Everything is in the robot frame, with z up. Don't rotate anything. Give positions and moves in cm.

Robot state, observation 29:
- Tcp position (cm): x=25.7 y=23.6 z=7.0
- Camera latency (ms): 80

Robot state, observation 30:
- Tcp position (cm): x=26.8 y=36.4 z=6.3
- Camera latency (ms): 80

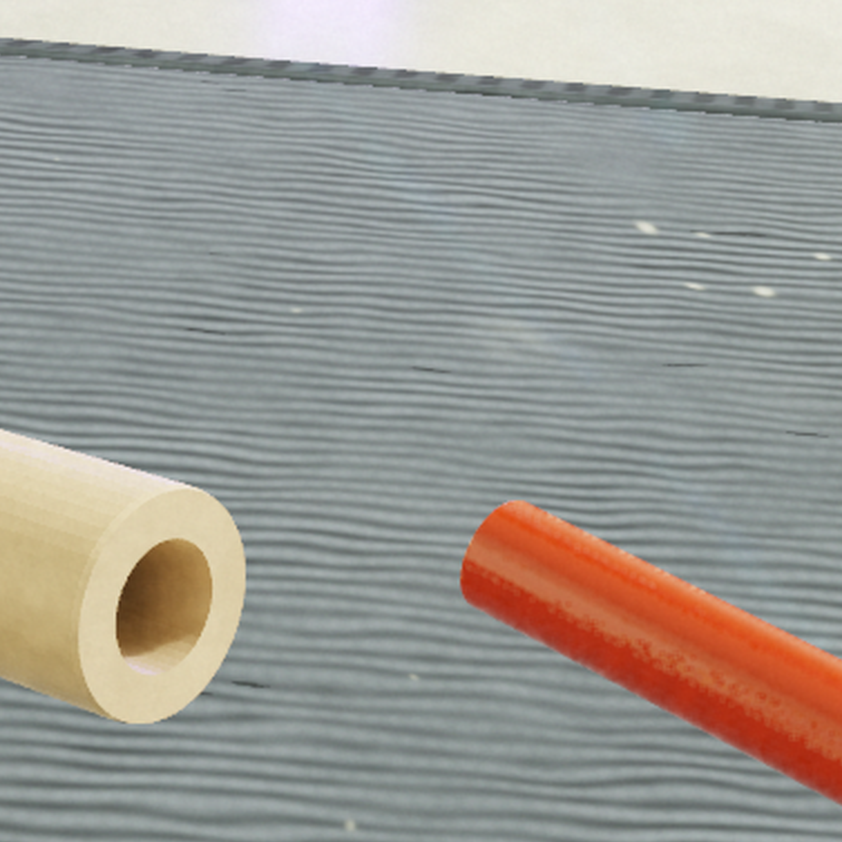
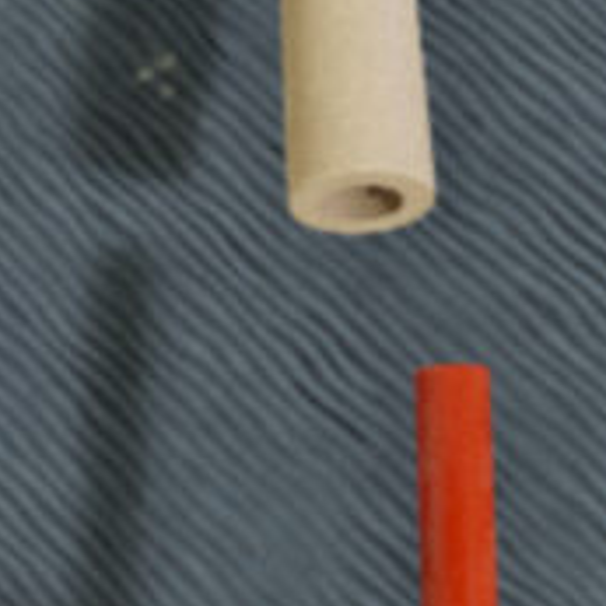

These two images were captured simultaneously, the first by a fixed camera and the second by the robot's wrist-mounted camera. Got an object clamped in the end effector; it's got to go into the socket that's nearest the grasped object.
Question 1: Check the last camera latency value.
80 ms
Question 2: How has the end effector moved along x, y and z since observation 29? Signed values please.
x=1.1 y=12.8 z=-0.7
